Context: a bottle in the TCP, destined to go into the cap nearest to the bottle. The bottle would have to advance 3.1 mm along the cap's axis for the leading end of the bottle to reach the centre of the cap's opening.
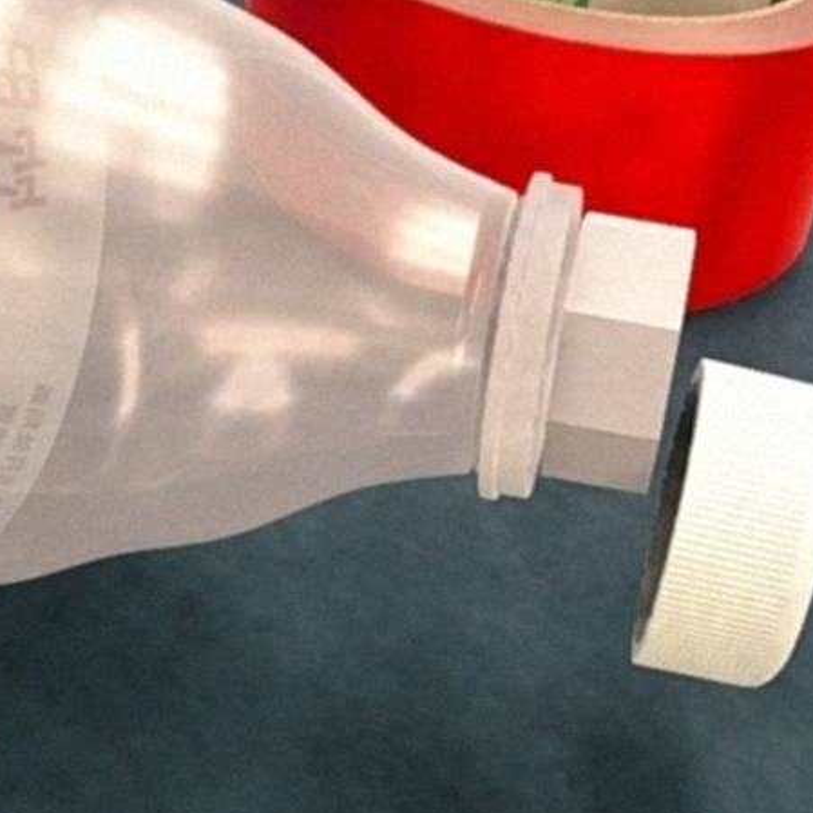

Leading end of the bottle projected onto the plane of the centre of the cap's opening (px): (703, 368)
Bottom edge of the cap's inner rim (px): (636, 643)

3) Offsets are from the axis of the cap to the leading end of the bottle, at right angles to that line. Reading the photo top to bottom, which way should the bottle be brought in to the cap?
Toward the bottom

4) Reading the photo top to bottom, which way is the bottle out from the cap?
Toward the top
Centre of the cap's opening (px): (666, 511)
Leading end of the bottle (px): (672, 361)

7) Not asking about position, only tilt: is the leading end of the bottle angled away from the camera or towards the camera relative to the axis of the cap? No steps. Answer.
Towards

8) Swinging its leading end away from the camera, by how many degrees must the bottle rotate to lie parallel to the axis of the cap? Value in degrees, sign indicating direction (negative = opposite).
2
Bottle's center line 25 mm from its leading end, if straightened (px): (422, 305)
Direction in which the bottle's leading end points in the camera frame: [0.98, 0.17, -0.03]
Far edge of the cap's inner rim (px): (659, 503)
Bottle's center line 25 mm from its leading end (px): (421, 318)

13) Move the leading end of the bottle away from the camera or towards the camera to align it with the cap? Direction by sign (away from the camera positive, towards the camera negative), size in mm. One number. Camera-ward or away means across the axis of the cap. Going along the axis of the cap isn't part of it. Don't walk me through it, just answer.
5.3

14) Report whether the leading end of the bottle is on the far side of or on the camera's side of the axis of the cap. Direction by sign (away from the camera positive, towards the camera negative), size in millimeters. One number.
-5.3
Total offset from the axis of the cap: 15.6 mm
